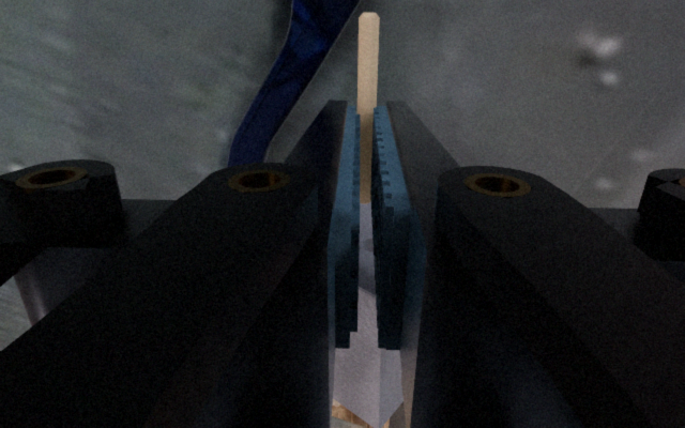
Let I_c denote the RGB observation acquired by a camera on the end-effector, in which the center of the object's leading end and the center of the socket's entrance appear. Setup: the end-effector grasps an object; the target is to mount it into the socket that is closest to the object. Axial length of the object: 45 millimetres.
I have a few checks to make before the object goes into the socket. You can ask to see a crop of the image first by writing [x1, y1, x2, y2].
[270, 90, 520, 340]
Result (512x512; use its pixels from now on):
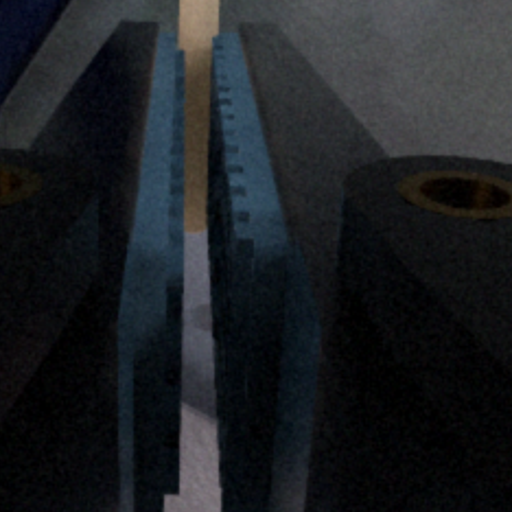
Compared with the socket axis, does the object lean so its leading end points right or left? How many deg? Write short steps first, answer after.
Leading end at (193, 229)
20 mm back along its center line: (197, 73)
If it were straight, that would be at (193, 77)
The difference has a component of 4.1 px right
At about 8.62 px/mm, that's 4.1 / 8.62 = 0.5 mm
Its back end leans asin(0.5 / 20) = 1° that way, so its leading end points left
Answer: 1 degree left
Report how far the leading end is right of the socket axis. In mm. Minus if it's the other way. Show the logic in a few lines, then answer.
Leading end at (193, 229), socket at (213, 317)
Gap along the axis ≈ 13.6 mm
Pushed straight in, it lands at (193, 317)
Its miss has a component of 20.3 px left
Scale that way ≈ 7.47 px/mm
Offset = 20.3 / 7.47 = 2.7 mm
Answer: -2.7
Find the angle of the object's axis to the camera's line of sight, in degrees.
65
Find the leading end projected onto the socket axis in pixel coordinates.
(214, 228)
